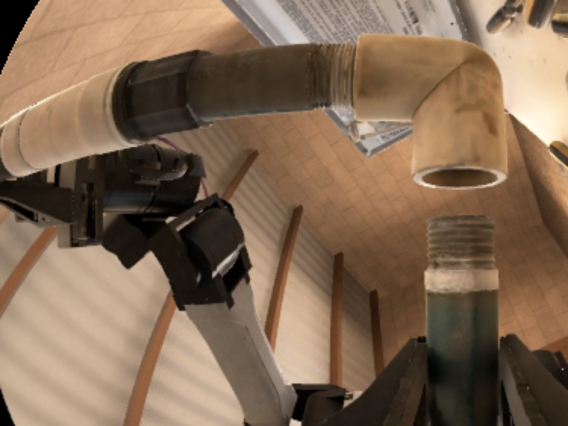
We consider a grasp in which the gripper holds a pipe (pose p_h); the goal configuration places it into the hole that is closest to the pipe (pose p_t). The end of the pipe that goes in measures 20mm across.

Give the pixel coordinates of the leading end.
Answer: (460, 220)
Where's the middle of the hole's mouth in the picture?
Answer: (459, 179)
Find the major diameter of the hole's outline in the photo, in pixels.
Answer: 74
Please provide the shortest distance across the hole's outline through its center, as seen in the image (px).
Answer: 18
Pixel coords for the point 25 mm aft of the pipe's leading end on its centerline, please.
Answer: (462, 306)
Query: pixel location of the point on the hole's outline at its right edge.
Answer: (497, 178)
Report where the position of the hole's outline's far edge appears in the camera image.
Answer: (459, 187)
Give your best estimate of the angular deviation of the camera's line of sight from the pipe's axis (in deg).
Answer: 82
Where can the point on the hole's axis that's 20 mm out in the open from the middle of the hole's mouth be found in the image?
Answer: (460, 249)
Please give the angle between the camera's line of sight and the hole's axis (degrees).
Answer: 76
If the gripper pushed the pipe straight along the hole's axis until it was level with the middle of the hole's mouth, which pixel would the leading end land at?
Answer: (460, 181)
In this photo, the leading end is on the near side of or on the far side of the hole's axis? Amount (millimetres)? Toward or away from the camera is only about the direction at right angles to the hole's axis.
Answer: 3.6 mm to the far side
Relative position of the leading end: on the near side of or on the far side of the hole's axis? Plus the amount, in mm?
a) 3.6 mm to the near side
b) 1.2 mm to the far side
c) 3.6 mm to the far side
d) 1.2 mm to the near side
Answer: c
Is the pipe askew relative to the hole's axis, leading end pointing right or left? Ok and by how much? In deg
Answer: 0°
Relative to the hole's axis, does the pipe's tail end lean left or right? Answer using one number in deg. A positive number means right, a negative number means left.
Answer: 0
